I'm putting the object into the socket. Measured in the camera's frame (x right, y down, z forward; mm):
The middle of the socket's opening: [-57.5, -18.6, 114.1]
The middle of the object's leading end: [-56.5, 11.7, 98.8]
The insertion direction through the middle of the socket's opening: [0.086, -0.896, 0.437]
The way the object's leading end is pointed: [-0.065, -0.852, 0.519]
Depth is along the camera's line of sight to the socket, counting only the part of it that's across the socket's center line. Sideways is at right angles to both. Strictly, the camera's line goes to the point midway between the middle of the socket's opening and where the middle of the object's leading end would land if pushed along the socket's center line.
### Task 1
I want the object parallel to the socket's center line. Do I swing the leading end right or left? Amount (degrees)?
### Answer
Right, 4 degrees
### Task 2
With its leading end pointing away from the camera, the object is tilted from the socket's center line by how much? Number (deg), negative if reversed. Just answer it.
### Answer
9
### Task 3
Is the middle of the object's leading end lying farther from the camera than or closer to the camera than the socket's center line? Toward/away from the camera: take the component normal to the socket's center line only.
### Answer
Closer
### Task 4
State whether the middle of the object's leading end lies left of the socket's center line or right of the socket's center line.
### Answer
Right
